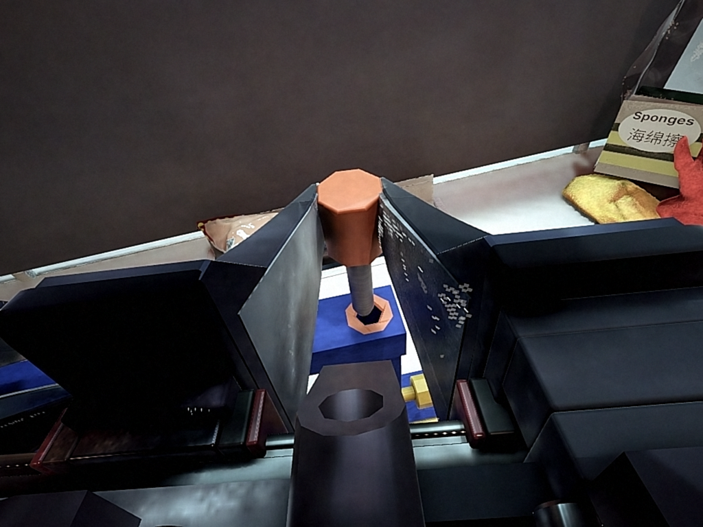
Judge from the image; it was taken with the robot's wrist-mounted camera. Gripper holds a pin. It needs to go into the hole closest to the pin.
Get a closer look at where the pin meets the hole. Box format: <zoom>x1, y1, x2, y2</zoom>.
<zoom>300, 220, 430, 350</zoom>
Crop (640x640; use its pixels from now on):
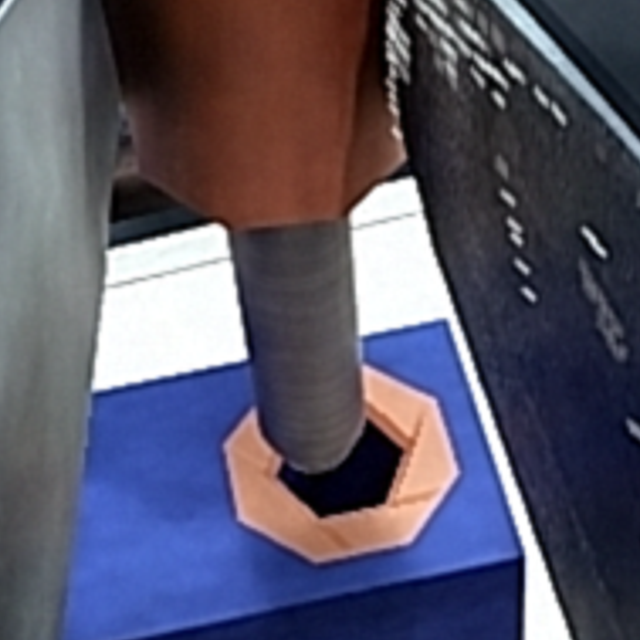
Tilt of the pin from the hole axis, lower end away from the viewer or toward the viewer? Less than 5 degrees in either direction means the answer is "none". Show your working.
If it were straight, the pin would be seen about 35° from end-on
It's seen about 32° from end-on
Its top leans 35 - 32 = 3° toward the viewer, so its lower end points away from the viewer
Answer: none
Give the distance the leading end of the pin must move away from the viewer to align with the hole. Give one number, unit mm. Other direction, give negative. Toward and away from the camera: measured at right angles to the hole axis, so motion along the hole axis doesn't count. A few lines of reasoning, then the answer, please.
Lower end at [315, 444], hole at [339, 458]
Gap along the axis ≈ 9.5 mm
Pushed straight in, it lands at [323, 498]
Its miss has a component of 37.9 px toward the viewer
Scale that way ≈ 8.57 px/mm
Offset = 37.9 / 8.57 = 4.4 mm
Answer: 4.4
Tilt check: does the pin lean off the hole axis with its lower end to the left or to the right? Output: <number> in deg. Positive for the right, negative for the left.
-1
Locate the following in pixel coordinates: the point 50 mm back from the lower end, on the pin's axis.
[270, 70]
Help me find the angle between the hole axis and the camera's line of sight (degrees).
34 degrees
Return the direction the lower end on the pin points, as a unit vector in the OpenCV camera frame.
[0.09, 0.63, 0.77]
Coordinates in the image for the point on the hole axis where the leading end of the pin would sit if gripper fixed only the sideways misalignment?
[331, 402]
